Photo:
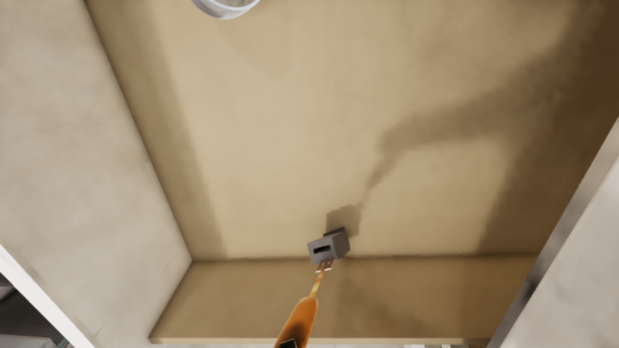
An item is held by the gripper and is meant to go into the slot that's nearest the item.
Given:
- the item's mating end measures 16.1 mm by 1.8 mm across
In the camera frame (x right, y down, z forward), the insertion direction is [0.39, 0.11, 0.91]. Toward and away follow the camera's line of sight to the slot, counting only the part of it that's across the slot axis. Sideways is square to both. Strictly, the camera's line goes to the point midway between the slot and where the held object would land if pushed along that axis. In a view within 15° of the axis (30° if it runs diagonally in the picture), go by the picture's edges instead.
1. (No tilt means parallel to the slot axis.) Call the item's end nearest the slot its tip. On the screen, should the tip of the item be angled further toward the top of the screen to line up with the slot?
No

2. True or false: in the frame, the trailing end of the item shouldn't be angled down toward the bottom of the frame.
True

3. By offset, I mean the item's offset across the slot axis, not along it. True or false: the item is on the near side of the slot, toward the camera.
True

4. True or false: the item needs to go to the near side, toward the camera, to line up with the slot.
False

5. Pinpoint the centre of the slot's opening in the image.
(321, 249)

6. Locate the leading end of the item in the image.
(328, 258)

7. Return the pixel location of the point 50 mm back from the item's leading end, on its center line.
(317, 283)

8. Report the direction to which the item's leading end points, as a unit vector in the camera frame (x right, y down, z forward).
[0.26, -0.08, 0.96]

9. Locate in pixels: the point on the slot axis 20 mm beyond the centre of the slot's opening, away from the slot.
(314, 253)

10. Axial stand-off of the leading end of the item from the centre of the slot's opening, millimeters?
Unclear from this far: about 0 to 25 mm. A closer look would help.

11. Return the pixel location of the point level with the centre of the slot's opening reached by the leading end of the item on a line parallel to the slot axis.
(328, 258)

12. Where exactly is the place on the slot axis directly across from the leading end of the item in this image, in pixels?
(321, 249)
